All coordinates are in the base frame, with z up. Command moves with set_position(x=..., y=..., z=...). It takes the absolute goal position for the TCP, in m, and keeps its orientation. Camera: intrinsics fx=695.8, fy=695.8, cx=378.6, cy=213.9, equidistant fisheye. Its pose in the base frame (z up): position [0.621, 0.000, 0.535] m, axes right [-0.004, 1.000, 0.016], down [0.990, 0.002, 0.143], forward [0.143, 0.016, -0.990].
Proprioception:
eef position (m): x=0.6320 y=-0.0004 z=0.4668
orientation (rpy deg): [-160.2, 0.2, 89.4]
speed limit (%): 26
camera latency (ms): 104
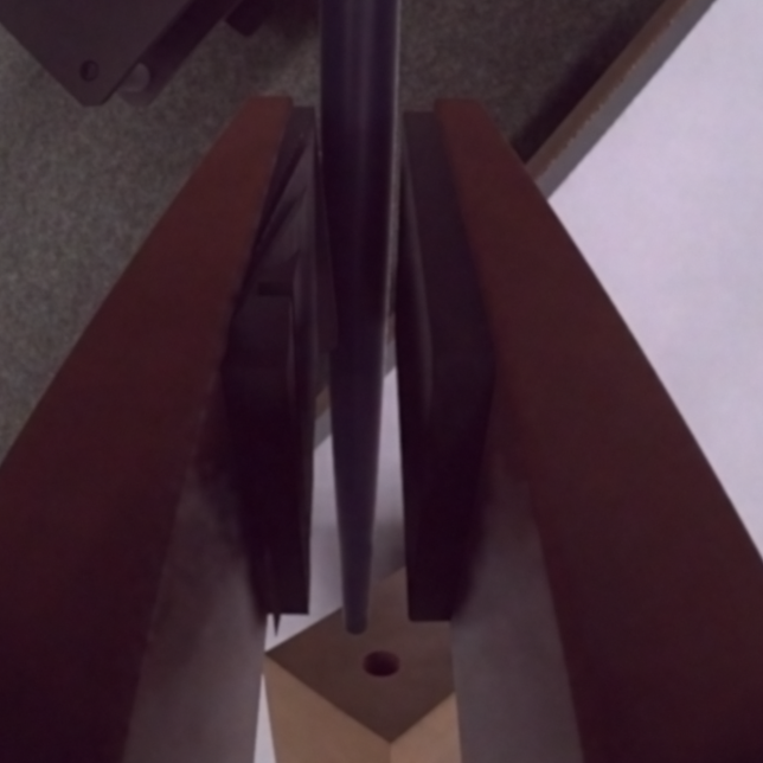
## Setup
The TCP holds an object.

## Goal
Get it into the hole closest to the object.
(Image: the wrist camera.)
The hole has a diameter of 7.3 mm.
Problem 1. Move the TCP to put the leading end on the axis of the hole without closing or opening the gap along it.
set_position(x=0.6320, y=0.0041, z=0.4633)

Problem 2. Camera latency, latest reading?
104 ms

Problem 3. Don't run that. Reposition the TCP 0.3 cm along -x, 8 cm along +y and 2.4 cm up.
set_position(x=0.6290, y=0.0796, z=0.4908)
